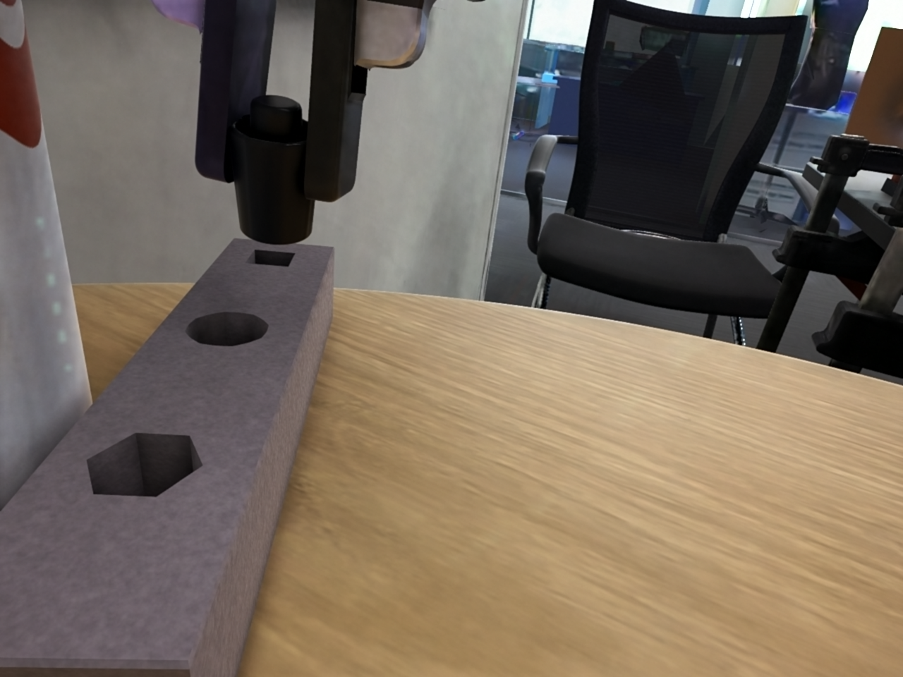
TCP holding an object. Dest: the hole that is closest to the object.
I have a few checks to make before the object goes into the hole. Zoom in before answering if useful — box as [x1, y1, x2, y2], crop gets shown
[40, 30, 460, 450]
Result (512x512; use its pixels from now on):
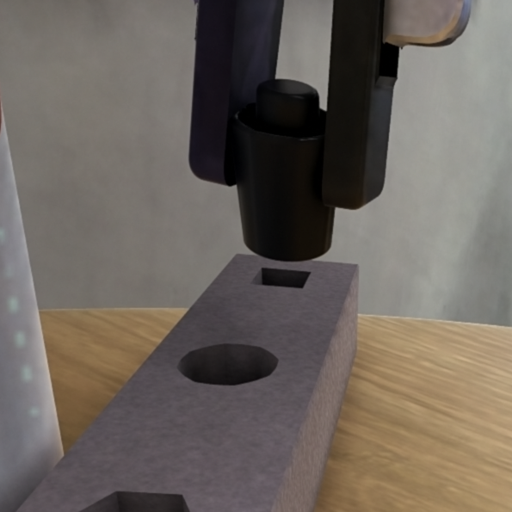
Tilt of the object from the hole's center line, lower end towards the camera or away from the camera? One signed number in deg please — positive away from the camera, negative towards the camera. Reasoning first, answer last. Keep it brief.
If it were straight, the object would be seen about 73° from end-on
It's seen about 62° from end-on
Its back end leans 73 - 62 = 11° towards the camera, so its lower end points away from the camera
Answer: 11
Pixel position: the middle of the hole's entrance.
(228, 363)
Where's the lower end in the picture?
(288, 242)
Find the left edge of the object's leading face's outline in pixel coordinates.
(242, 240)
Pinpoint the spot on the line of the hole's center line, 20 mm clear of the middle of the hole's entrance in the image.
(223, 265)
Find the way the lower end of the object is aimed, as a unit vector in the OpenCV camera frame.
[-0.17, 0.79, 0.59]
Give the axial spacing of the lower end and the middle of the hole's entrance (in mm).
24.7 mm
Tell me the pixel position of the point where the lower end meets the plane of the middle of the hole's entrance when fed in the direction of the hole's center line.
(290, 362)
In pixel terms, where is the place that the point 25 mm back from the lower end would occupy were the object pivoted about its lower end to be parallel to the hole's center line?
(286, 98)
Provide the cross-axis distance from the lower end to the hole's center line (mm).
11.4 mm
